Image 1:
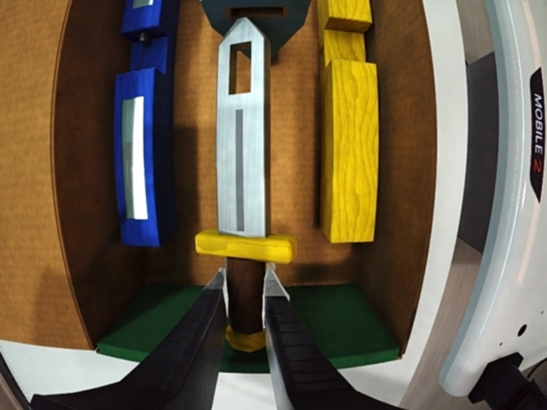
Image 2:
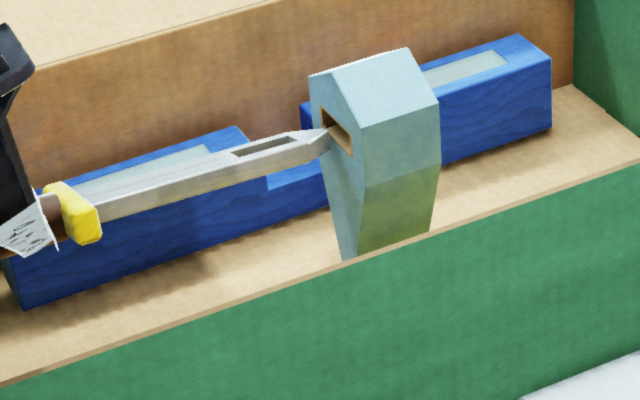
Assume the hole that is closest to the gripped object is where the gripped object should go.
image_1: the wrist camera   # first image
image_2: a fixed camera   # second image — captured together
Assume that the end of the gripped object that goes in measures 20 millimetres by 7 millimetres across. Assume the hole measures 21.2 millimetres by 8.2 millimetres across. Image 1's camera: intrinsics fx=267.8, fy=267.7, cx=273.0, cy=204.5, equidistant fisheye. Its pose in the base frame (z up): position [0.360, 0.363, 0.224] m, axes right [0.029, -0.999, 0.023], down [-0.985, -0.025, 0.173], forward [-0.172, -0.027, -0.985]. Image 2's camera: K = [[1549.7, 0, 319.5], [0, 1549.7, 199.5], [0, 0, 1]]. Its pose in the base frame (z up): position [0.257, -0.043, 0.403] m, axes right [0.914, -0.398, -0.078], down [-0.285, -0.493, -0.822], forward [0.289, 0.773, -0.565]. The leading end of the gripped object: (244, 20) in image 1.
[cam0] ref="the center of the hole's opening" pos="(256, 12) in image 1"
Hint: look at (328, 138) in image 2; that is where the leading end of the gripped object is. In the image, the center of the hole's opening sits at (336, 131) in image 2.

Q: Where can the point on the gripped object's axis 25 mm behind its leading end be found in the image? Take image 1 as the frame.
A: (243, 74)
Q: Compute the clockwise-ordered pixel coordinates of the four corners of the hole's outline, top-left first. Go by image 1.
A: (228, 8), (284, 6), (283, 17), (230, 18)
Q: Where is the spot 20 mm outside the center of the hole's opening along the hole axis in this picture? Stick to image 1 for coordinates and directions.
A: (256, 56)
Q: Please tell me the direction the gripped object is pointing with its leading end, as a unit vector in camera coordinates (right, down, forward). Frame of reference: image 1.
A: [0.00, -0.99, -0.14]
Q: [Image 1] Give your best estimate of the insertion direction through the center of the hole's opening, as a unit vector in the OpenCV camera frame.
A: [-0.01, -0.98, -0.17]
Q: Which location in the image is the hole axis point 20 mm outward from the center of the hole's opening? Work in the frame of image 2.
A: (282, 148)
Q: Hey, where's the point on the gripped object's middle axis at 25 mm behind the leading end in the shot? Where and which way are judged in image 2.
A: (261, 157)
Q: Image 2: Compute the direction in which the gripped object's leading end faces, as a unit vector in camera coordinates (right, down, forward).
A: [0.90, -0.27, 0.33]
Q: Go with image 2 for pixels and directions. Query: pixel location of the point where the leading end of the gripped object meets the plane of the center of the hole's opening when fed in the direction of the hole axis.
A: (330, 137)
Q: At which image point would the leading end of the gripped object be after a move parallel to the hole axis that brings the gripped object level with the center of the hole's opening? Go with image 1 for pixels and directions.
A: (244, 18)
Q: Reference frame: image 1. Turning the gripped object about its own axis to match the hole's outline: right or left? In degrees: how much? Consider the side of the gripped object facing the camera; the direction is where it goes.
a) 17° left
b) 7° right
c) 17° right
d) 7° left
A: c
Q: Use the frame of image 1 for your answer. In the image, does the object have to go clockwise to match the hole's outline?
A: Yes.
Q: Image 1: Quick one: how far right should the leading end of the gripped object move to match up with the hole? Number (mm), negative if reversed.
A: 5
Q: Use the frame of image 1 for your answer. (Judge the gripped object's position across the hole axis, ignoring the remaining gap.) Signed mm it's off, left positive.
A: 5 mm
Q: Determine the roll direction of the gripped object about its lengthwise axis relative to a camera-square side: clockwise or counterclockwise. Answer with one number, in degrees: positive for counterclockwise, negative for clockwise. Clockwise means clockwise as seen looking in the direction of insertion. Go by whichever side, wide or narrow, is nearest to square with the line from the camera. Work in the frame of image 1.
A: 22
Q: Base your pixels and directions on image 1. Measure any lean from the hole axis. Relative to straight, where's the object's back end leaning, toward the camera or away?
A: It's leaning toward the camera.
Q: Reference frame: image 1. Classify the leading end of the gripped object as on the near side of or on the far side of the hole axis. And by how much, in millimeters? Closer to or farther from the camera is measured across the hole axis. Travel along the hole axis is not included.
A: 5 mm to the far side
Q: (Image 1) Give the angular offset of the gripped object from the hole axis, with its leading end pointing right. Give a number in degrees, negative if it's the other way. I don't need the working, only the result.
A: 1
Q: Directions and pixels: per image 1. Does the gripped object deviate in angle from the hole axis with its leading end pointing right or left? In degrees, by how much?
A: 1° right
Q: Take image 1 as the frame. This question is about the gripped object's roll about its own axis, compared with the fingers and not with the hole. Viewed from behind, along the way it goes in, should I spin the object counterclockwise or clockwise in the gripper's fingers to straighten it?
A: clockwise
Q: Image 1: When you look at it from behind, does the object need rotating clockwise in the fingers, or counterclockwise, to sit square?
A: clockwise
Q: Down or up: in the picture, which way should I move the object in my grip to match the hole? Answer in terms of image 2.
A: up
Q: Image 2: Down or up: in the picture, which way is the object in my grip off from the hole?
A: down
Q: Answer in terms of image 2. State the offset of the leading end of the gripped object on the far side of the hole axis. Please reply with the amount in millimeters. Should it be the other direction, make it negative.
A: 7
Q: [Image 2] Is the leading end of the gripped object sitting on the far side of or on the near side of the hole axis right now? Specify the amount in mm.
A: 7 mm to the far side
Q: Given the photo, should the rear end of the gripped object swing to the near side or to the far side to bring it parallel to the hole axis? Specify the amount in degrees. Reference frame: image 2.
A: 1° to the far side
